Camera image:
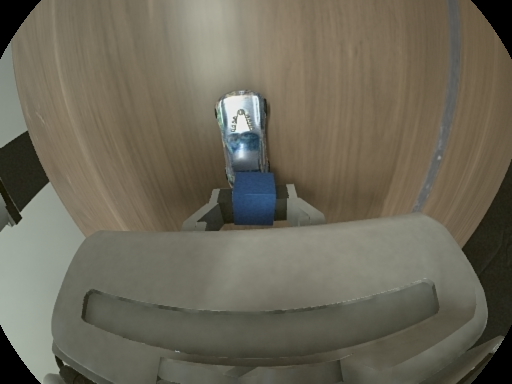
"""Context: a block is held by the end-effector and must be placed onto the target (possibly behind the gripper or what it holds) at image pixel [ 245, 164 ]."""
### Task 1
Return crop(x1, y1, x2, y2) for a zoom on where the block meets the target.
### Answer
crop(210, 150, 310, 250)
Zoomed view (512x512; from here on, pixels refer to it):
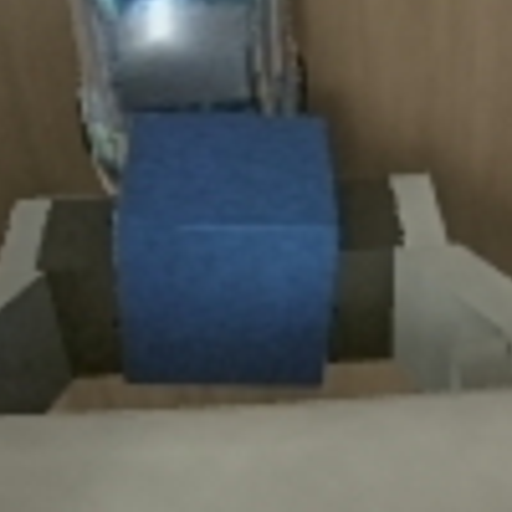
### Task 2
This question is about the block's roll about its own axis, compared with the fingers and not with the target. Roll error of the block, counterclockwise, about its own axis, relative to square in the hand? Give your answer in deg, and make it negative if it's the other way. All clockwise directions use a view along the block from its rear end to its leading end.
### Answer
-6
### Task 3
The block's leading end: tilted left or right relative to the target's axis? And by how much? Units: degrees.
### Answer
0 deg
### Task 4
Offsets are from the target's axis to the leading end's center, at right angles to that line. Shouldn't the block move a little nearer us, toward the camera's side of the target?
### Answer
Yes
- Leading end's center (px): (226, 191)
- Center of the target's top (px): (181, 71)
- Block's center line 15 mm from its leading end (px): (225, 260)
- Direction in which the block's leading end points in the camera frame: [0.00, -0.59, 0.81]
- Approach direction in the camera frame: [-0.01, -0.59, 0.81]
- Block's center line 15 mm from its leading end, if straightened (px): (226, 260)
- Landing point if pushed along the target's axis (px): (226, 179)
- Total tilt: 0 deg
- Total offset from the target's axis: 17.8 mm
